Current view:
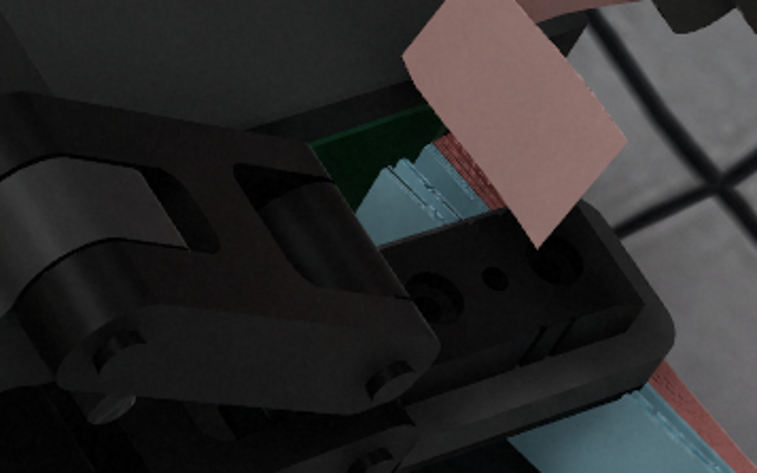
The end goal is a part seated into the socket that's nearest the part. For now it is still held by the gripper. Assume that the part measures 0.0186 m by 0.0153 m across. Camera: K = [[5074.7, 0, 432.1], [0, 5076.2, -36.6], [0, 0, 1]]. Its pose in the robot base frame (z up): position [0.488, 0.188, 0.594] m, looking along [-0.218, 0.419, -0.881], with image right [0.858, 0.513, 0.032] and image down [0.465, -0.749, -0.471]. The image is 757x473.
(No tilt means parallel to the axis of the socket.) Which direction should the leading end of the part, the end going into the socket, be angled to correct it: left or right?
right
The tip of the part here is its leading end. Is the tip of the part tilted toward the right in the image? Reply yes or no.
no
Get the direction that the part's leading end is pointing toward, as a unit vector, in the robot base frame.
[-0.95, 0.30, 0.07]
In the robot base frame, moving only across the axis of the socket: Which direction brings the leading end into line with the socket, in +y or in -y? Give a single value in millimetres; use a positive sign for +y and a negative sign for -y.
-5.2
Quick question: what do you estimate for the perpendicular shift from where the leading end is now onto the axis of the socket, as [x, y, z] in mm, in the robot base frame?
[-2.8, -5.2, -0.3]
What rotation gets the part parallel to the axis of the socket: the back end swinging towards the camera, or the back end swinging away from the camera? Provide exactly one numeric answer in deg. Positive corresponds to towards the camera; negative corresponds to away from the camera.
7
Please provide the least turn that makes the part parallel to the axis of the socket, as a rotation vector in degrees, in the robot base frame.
[-2, -4, -10]
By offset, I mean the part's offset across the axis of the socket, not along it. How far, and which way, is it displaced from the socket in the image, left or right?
5.8 mm right
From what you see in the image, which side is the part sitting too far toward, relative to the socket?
The right
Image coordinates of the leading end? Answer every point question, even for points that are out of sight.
(402, 185)
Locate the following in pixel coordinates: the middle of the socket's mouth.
(340, 190)
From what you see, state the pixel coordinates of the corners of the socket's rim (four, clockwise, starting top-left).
(302, 147), (458, 99), (376, 230), (223, 280)
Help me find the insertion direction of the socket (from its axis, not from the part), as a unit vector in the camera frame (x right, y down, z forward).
[-0.52, -0.76, 0.39]
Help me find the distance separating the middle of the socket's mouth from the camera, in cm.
54.6 cm
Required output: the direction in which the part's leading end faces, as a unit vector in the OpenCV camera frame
[-0.66, -0.70, 0.27]
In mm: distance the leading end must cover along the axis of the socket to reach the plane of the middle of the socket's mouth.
3.1 mm
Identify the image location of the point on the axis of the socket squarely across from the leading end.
(355, 212)
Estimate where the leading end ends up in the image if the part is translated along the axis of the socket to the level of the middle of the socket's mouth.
(387, 163)
